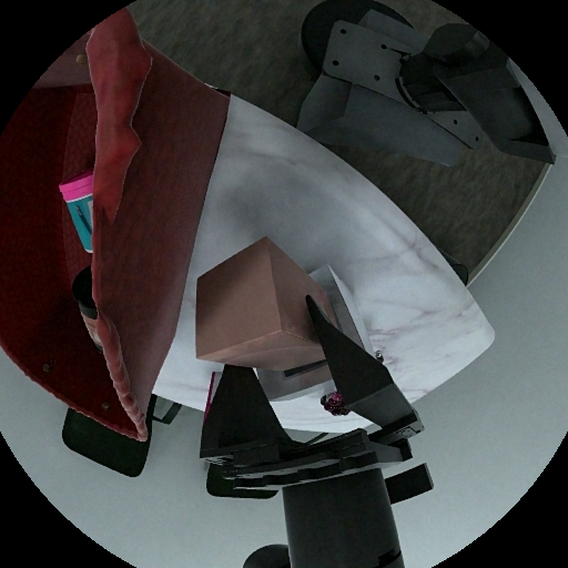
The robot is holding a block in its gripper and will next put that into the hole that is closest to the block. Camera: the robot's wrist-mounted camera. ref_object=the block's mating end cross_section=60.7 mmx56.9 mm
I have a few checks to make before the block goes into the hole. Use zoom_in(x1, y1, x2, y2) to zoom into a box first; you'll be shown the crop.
zoom_in(160, 220, 370, 430)
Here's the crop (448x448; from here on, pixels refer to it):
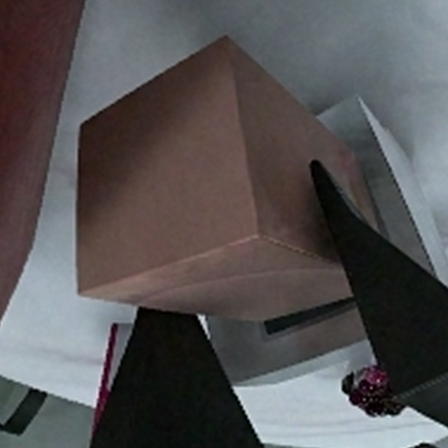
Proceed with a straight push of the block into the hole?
No. Roll the block 6.3° counterclockwise, as seen from its rear end. Shift the block 0.29 cm down in the image. Then push it straight in.
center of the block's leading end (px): (310, 241)
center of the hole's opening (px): (310, 248)
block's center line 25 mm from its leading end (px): (281, 228)
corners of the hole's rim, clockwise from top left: (238, 220), (351, 160), (399, 281), (267, 335)
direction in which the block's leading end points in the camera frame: [0.51, 0.37, 0.77]
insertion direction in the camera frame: [0.52, 0.40, 0.75]
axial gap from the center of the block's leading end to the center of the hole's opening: 0.25 cm
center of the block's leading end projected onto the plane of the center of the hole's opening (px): (312, 242)
